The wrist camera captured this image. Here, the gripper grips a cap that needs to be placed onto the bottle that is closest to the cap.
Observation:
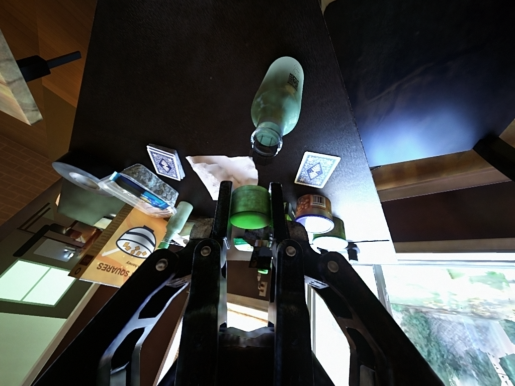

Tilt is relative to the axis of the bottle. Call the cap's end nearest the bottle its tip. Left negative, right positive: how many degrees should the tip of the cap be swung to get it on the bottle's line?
12°
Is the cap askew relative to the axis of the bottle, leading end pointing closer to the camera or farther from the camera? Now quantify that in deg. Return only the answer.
0°
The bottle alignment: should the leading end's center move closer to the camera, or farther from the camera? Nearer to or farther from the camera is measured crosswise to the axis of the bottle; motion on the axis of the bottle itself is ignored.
closer
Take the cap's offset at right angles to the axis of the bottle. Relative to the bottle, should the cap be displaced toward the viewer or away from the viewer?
Toward the viewer
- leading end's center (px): [251, 196]
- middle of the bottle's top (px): [261, 157]
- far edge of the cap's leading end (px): [248, 205]
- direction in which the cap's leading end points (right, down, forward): [0.01, -0.83, 0.56]
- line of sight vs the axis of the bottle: 42°
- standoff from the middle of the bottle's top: 31.2 mm
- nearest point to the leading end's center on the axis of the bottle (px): [252, 190]
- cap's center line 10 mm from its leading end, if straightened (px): [247, 209]
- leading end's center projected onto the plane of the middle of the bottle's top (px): [260, 164]
